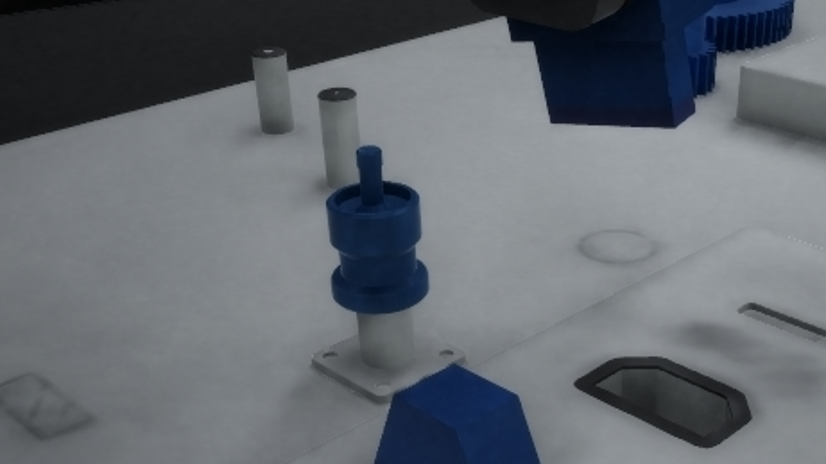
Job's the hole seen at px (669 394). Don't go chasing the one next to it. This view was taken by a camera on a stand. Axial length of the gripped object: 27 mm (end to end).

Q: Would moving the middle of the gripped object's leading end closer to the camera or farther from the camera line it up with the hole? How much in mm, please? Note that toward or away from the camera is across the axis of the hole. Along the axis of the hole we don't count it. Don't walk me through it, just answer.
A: 8 mm closer

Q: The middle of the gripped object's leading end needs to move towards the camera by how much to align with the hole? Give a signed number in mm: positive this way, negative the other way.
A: 8

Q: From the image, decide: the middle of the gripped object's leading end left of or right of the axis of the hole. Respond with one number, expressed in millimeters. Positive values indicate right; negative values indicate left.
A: -7

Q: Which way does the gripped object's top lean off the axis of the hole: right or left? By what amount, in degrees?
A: 11° left

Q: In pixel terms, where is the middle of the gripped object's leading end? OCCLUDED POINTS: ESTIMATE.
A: (626, 115)

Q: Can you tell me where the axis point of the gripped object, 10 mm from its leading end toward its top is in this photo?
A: (613, 34)

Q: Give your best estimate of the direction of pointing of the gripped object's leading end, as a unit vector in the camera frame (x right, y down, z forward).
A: [0.20, 0.85, 0.49]

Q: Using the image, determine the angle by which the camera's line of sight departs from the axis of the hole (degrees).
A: 58

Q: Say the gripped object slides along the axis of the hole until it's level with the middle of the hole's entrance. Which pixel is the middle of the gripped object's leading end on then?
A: (617, 361)
